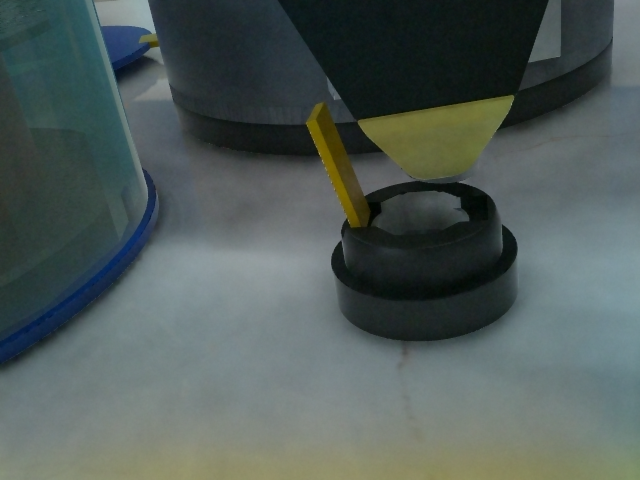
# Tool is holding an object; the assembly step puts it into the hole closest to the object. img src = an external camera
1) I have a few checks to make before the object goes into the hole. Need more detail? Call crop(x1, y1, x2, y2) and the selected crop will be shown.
crop(260, 20, 550, 310)
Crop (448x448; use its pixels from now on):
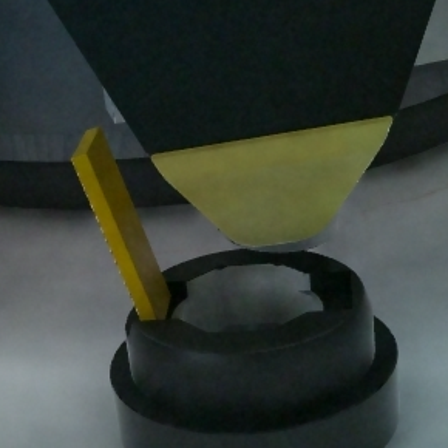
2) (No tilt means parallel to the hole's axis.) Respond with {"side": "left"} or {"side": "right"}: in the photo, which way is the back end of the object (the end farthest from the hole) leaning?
{"side": "right"}
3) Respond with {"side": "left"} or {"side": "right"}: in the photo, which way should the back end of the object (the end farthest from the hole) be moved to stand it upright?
{"side": "left"}
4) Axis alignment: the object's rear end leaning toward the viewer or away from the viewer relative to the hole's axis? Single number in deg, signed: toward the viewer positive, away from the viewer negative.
0
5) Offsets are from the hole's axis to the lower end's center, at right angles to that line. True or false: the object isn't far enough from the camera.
False
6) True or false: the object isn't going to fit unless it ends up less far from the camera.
True
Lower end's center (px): [277, 228]
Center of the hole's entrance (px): [255, 294]
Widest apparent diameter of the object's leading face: 119 px
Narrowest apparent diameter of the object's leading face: 47 px
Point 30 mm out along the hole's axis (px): [240, 132]
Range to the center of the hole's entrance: 20.0 cm
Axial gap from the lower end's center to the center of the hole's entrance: 5 mm
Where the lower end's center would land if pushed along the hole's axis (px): [279, 254]
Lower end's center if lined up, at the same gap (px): [252, 267]
